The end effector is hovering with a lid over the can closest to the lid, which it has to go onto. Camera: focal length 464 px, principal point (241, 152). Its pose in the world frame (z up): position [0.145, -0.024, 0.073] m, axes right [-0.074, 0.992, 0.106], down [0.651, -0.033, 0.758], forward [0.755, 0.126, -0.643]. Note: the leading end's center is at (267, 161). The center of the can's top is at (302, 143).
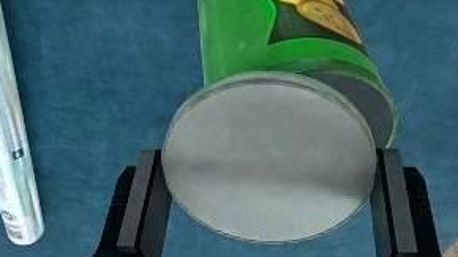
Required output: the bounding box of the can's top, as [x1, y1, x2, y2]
[207, 69, 397, 198]

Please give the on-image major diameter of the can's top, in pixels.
193

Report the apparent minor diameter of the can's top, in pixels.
123

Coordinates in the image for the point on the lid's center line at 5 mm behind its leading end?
(267, 171)

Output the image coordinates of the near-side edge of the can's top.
(290, 72)

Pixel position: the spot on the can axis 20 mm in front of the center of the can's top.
(314, 189)

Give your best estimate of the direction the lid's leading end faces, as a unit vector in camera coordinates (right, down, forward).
[0.08, -0.63, 0.77]

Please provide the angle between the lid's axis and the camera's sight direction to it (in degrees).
40

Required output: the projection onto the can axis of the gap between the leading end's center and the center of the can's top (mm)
9

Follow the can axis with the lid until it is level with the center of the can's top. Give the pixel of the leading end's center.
(264, 140)

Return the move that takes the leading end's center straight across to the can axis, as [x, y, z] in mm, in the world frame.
[2.2, 14.2, 0.0]

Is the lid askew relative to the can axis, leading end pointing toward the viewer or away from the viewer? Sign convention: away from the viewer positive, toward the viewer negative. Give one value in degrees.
+12

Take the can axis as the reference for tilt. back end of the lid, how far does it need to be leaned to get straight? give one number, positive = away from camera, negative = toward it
+12°

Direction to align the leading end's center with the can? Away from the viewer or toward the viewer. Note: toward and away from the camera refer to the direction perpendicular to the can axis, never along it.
away

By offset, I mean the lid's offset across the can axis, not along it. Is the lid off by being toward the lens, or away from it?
Toward the lens, 6 mm.

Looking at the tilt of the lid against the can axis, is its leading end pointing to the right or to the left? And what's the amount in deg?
8 degrees right

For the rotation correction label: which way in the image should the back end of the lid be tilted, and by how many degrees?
Right, 8°

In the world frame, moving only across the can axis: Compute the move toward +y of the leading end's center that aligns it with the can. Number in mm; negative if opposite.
+14

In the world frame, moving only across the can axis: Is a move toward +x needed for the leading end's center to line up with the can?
yes

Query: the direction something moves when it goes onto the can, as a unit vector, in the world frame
[0.00, 0.00, -1.00]
